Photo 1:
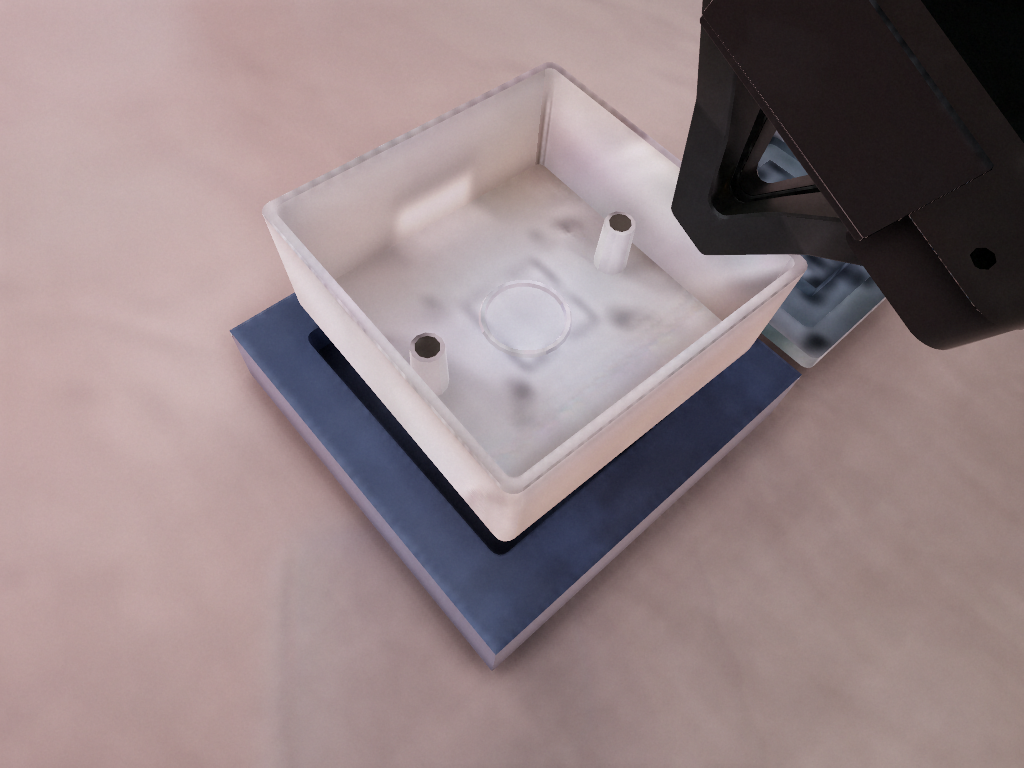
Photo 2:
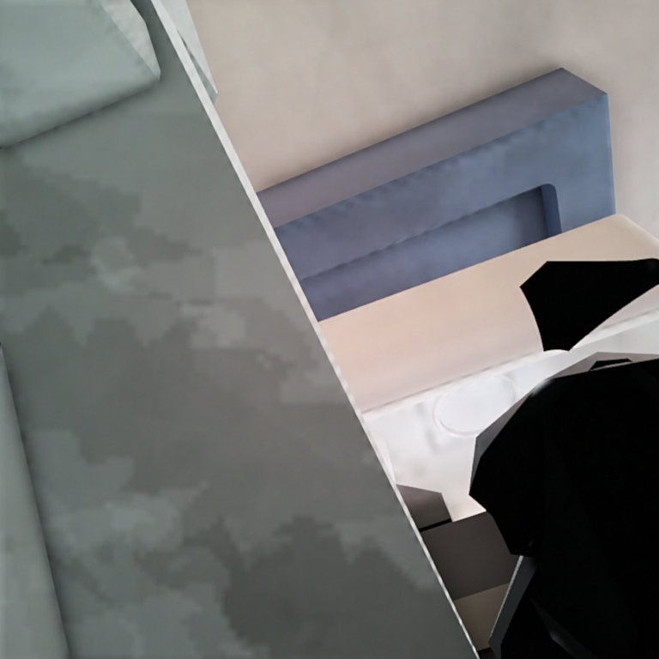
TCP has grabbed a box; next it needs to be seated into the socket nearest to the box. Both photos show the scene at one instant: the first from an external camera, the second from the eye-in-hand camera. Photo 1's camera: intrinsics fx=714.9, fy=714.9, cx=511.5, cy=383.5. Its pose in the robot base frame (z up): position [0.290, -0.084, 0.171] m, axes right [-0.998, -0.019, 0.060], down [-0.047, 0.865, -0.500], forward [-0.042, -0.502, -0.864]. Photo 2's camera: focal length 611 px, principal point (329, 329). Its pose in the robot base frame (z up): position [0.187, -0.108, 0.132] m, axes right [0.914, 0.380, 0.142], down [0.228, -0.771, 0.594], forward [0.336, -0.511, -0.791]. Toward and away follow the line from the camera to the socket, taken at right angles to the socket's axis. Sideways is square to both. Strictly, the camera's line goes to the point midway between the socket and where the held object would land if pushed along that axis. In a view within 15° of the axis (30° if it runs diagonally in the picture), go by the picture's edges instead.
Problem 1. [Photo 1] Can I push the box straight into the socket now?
No. Shift the box 2 mm left and 8 mm to the far side. Then push it straight in.
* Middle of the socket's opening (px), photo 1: (513, 353)
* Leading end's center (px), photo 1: (524, 322)
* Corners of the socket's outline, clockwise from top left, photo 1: (303, 336), (524, 200), (720, 371), (498, 559)
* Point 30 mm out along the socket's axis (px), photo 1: (520, 291)
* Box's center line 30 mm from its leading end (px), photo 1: (534, 244)
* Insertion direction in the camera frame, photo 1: [-0.06, 0.50, 0.86]
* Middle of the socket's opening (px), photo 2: (434, 357)
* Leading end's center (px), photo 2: (473, 399)
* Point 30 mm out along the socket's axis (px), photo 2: (465, 427)
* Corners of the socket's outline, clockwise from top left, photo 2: (244, 301), (554, 179), (584, 400), (347, 484)
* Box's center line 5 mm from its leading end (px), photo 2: (480, 412)
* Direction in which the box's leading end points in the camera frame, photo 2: [-0.15, -0.59, 0.79]
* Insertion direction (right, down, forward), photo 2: [-0.14, -0.59, 0.79]
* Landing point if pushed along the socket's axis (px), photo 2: (442, 335)
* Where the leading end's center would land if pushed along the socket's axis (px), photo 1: (517, 377)
